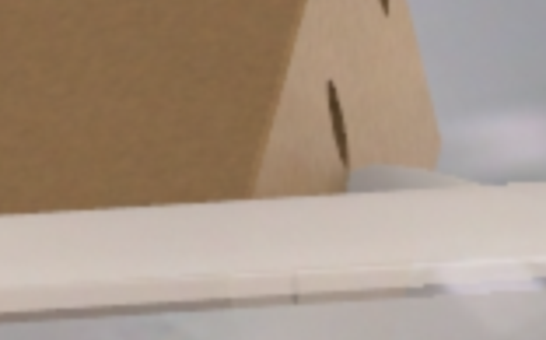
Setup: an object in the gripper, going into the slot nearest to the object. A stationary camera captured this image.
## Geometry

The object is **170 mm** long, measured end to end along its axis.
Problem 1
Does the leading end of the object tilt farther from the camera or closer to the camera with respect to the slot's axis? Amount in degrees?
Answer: 6 deg closer

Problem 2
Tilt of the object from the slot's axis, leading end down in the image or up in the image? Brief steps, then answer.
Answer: Leading end at [348, 182]
10 mm back along its center line: [459, 211]
If it were straight, that would be at [460, 178]
The difference has a component of 32.9 px down in the image
At about 11.6 px/mm, that's 32.9 / 11.6 = 2.8 mm
Its rear end leans asin(2.8 / 10) = 16° that way, so its leading end points up in the image
So: Up

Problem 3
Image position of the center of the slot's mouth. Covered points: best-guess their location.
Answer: [338, 124]

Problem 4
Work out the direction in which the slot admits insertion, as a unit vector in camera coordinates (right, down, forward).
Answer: [-0.95, 0.05, 0.31]

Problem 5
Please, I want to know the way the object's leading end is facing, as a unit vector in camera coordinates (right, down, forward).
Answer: [-0.95, -0.24, 0.21]

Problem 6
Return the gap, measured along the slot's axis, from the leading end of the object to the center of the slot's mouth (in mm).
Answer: 0.4

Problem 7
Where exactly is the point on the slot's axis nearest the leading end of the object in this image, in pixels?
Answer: [342, 124]

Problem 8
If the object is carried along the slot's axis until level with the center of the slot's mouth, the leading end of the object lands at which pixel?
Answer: [344, 183]

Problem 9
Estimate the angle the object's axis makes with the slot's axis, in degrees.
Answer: 18
